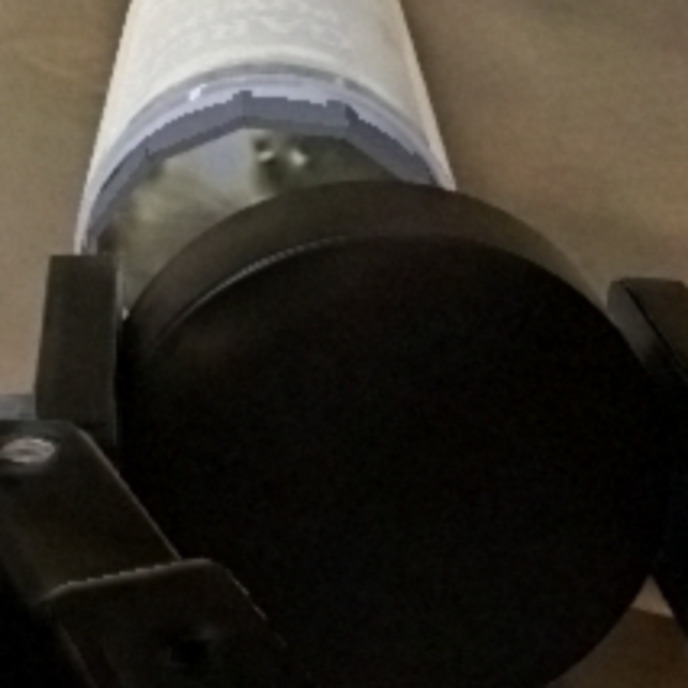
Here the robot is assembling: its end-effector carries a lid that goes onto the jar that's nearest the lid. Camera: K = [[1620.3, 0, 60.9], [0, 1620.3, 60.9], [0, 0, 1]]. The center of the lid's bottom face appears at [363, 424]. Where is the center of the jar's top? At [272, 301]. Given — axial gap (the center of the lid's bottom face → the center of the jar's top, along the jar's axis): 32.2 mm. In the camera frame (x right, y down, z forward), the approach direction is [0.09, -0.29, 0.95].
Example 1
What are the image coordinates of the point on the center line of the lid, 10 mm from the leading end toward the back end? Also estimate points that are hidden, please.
[381, 477]

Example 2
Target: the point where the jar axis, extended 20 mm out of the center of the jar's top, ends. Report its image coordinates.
[279, 382]

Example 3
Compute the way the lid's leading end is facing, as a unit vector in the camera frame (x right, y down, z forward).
[0.02, -0.28, 0.96]

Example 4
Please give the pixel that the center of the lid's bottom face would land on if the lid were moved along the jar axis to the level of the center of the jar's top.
[339, 285]

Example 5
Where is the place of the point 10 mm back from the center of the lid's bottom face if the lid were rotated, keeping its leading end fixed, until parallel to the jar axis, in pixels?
[373, 478]

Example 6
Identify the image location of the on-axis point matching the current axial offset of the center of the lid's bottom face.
[284, 441]

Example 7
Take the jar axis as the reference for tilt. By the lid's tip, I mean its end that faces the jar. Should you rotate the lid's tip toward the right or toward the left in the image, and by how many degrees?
Toward the right, 4°

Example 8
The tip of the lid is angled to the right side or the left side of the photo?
It is angled to the left side.

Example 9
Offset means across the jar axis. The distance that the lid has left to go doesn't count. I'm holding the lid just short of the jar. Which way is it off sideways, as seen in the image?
Right.

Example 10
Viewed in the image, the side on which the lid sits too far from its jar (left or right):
Right

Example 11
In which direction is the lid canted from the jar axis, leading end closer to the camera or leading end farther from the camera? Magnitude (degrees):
0°

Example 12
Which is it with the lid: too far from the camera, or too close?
Too close to the camera, 1 mm.

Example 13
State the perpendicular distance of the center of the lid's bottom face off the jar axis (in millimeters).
8 mm
